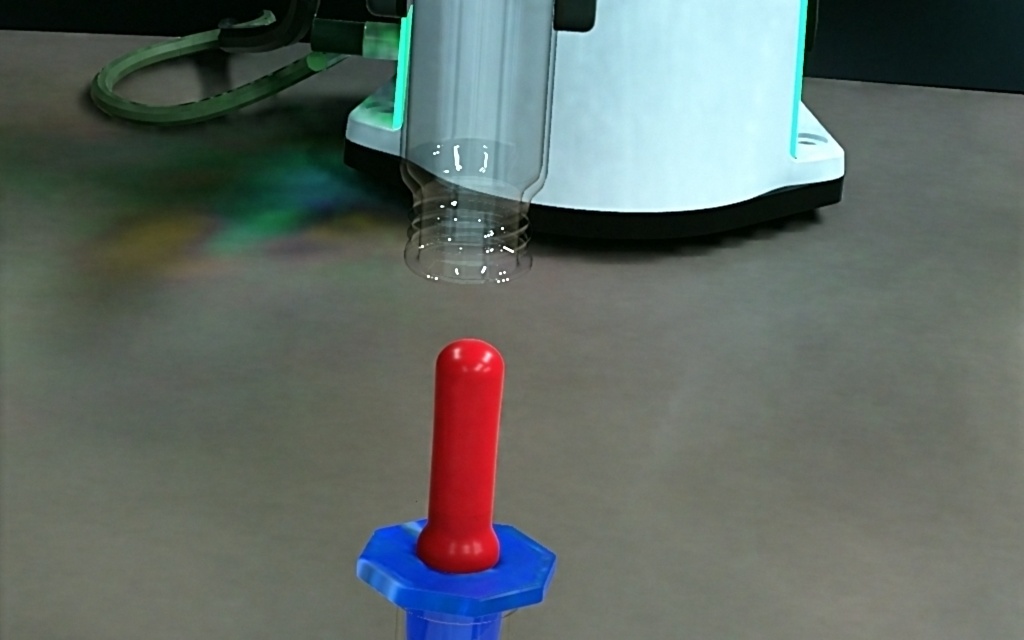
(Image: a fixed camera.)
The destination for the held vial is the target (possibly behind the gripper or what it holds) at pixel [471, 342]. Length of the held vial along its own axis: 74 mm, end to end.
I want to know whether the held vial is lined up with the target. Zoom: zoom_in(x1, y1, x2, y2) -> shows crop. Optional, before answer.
zoom_in(290, 90, 630, 430)
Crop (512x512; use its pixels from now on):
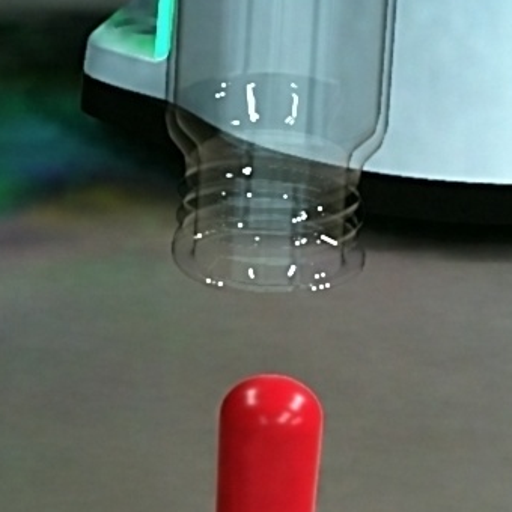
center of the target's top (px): (273, 380)
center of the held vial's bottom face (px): (267, 264)
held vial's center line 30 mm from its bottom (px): (281, 29)
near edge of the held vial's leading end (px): (265, 301)
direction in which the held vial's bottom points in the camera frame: [-0.06, 0.92, 0.39]
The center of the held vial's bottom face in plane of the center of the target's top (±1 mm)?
no
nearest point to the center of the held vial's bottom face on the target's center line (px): (281, 257)
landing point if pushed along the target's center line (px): (259, 387)
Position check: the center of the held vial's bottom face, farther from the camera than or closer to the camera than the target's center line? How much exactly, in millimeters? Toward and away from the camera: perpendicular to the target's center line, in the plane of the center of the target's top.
closer, 2.9 mm
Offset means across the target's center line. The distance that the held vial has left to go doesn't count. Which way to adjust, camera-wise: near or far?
Far.
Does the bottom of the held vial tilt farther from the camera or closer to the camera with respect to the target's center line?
farther
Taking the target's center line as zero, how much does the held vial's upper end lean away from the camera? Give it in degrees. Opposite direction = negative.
-3
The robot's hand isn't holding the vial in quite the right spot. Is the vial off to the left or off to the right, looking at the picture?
It's off to the left.
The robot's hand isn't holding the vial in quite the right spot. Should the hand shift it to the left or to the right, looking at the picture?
It should shift it to the right.
